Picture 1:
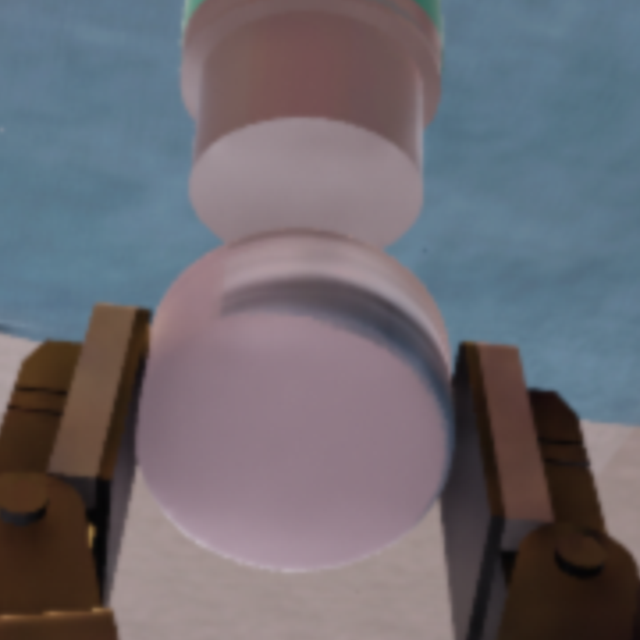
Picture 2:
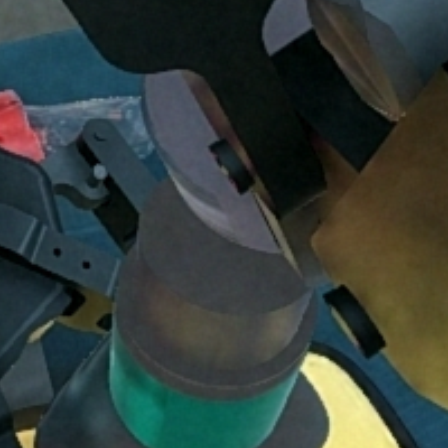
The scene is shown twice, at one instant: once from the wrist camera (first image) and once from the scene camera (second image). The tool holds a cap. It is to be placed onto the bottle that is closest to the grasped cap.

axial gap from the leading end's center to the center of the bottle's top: 21 mm
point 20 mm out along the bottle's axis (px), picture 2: [251, 156]
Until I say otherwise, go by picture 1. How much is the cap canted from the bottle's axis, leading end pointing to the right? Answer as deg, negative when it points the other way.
0
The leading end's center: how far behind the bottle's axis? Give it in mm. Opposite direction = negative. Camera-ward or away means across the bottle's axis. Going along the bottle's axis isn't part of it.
8
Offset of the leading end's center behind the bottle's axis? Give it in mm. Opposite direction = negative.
8
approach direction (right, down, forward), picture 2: [-0.02, 0.64, 0.77]
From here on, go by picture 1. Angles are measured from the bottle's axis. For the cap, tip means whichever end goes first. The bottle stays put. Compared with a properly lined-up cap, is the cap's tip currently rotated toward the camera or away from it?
The tip is rotated 24° away from the camera.
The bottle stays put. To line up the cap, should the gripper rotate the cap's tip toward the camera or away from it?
Rotate the tip 24° toward the camera.
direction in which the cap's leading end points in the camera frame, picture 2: [0.34, 0.44, 0.83]
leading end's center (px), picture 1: [299, 358]
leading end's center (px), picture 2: [294, 134]
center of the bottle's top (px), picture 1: [306, 196]
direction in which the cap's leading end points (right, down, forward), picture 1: [0.00, -0.45, 0.89]
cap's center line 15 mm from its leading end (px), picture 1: [295, 425]
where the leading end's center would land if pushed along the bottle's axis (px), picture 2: [269, 212]
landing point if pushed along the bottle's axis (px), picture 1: [305, 232]
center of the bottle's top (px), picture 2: [231, 232]
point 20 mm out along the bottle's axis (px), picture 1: [299, 319]
